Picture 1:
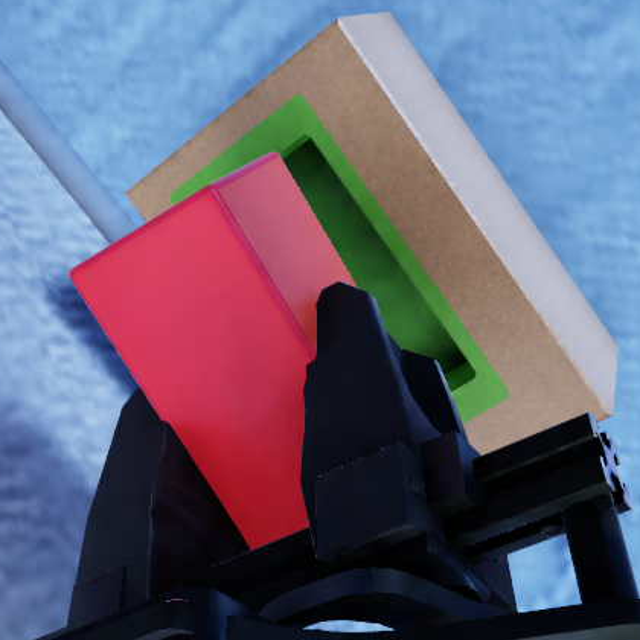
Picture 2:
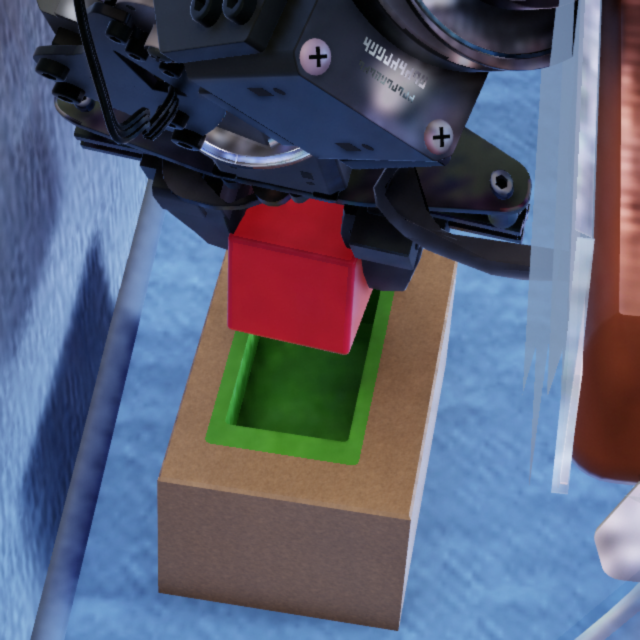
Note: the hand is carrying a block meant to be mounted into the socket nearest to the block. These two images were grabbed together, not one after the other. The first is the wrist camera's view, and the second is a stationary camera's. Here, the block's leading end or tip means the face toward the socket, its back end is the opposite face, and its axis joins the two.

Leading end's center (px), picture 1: (298, 332)
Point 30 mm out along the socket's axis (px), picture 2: (312, 258)
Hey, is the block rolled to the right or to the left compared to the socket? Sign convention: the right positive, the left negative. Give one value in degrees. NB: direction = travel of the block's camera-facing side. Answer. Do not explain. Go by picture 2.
-6
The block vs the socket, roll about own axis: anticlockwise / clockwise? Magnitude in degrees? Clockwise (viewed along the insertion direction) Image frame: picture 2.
Clockwise, 6 degrees
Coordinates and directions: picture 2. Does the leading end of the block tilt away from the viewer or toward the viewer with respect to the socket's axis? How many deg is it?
Away, 1 degree
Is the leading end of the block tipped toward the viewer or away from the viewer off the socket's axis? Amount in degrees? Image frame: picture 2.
Away, 1 degree
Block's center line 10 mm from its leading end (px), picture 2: (322, 229)
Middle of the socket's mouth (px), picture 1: (337, 294)
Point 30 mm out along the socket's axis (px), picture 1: (290, 340)
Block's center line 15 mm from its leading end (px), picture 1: (270, 362)
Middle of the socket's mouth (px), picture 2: (307, 347)
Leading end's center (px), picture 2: (320, 259)
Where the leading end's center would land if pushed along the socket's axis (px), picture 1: (343, 287)
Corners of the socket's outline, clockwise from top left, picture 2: (269, 259), (383, 276), (347, 442), (224, 423)
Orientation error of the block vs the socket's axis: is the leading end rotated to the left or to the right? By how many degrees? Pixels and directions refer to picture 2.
0 degrees
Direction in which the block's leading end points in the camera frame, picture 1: [0.27, -0.34, 0.90]
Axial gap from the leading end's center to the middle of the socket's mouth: 29.7 mm
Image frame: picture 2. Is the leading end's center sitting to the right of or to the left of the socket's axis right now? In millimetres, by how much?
Right, 2.1 mm
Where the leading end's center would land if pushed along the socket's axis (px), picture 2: (315, 347)
